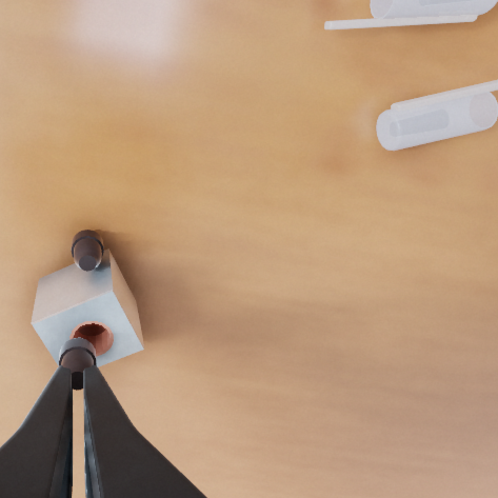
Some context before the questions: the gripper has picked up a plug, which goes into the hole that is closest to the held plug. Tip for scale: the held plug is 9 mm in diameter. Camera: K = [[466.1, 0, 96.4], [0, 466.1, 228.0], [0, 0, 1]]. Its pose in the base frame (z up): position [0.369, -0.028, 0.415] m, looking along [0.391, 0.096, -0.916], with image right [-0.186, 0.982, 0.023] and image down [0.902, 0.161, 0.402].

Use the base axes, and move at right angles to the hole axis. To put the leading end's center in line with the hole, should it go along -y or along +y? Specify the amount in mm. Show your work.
Move right ≈ 3.6 mm, along [-0.18, 0.98, 0.00]
Move farther from the camera ≈ -0.8 mm, along [0.98, 0.18, 0.00]
y: 3.6 × 0.98 + -0.8 × 0.18 = 3.4 mm
Final answer: 3.4 mm +y
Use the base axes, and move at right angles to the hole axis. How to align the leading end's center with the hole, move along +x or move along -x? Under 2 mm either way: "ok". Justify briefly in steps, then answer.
Move right ≈ 3.6 mm, along [-0.18, 0.98, 0.00]
Move farther from the camera ≈ -0.8 mm, along [0.98, 0.18, 0.00]
x: 3.6 × -0.18 + -0.8 × 0.98 = -1.4 mm
Final answer: ok
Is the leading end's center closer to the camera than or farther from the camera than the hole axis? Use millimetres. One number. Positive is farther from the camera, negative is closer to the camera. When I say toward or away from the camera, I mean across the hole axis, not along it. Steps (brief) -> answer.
Leading end at x=77, y=352, hole at x=91, y=339
Gap along the axis ≈ 4.2 mm
Pushed straight in, it lands at x=78, y=341
Its miss has a component of 2.5 px farther from the camera
Scale that way ≈ 3.14 px/mm
Offset = 2.5 / 3.14 = 0.8 mm
Final answer: +0.8
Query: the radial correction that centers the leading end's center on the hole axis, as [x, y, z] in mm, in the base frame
[-1.4, 3.4, 0.0]
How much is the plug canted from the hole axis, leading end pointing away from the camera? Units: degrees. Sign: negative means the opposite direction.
+9
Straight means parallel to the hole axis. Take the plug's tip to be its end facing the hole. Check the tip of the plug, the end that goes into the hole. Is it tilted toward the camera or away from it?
Away from it
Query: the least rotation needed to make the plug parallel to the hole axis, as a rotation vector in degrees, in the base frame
[-1, 9, 0]
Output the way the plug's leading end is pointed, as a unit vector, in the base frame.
[0.16, 0.02, -0.99]
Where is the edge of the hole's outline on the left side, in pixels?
x=72, y=339
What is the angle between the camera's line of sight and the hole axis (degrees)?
37
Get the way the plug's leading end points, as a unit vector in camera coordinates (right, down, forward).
[-0.03, -0.25, 0.97]
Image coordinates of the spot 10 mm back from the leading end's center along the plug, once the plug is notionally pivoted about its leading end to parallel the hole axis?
x=77, y=379
